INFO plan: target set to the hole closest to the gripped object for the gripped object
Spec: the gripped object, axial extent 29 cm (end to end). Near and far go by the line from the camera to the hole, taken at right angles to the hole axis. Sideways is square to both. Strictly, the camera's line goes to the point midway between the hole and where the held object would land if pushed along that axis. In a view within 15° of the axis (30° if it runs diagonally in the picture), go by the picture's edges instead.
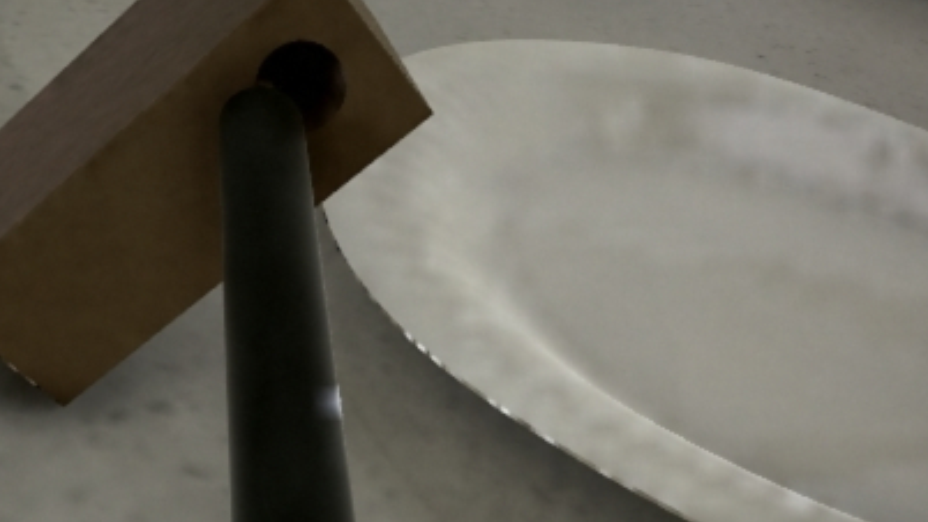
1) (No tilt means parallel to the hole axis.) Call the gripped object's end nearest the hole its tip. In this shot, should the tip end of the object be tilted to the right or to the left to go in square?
It should be tilted to the left.
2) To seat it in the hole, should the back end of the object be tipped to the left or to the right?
right
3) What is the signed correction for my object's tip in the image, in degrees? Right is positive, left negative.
-8°
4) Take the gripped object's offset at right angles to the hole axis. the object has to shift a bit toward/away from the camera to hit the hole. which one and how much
toward, 0.8 mm
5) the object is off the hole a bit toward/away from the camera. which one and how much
away, 0.8 mm
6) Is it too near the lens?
No
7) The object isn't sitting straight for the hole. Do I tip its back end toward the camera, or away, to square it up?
Toward
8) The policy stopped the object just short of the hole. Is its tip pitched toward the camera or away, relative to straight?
Its tip is pitched toward the camera.
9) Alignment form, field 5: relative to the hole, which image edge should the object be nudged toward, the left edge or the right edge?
Right edge
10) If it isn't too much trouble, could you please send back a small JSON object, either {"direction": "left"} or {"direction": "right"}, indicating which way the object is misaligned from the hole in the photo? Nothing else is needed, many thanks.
{"direction": "left"}
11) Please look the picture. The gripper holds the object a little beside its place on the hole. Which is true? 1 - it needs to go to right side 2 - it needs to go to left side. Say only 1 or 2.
1
